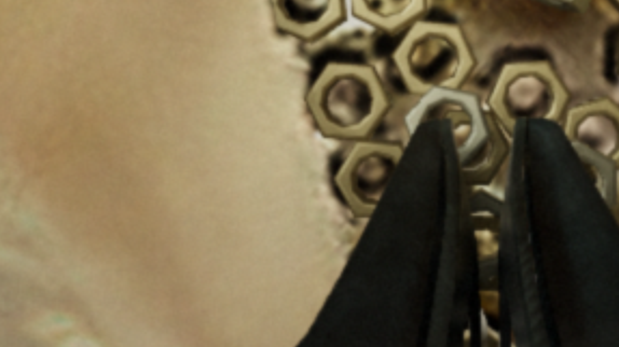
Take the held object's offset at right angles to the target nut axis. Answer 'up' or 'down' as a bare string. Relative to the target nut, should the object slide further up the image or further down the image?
down
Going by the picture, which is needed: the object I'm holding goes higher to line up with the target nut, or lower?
lower
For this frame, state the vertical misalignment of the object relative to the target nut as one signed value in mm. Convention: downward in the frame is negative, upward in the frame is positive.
+2.6 mm
